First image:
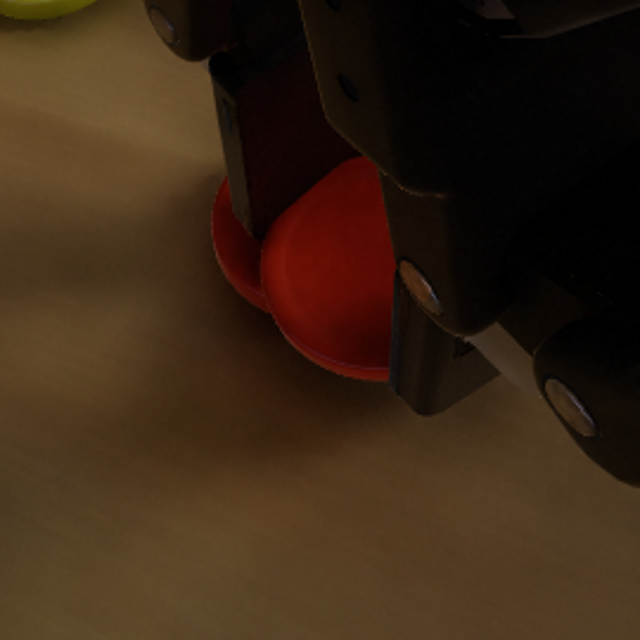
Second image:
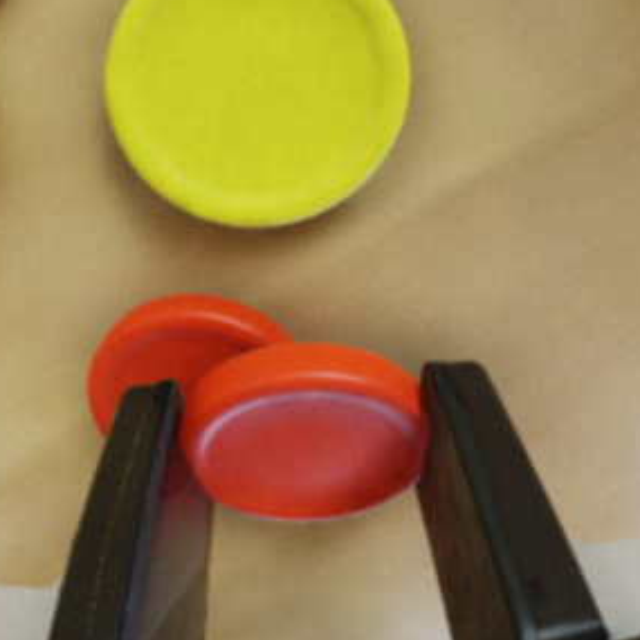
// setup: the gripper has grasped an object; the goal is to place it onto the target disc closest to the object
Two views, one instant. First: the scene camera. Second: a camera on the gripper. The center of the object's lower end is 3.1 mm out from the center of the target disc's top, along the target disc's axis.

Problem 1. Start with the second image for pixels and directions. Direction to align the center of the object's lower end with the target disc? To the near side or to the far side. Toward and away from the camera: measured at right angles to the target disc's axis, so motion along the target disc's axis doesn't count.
Far side
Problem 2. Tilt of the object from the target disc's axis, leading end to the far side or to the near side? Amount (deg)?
Near side, 11°
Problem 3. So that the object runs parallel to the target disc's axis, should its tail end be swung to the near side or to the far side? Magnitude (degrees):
Near side, 11°
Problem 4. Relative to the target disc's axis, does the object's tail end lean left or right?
Right
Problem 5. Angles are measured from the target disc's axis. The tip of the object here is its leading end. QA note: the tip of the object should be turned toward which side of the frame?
Right
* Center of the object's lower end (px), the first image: (382, 272)
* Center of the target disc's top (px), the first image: (319, 212)
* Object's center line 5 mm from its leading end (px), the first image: (377, 258)
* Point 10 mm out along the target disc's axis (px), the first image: (319, 174)
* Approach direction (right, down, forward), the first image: [0.22, 0.47, 0.85]
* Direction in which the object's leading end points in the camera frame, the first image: [0.37, 0.37, 0.85]
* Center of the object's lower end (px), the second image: (305, 429)
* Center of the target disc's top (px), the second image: (197, 415)
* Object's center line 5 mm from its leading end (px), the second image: (307, 461)
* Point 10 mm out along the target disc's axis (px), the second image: (185, 469)
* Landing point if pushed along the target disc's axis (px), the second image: (305, 413)
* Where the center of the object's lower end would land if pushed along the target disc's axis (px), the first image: (381, 283)
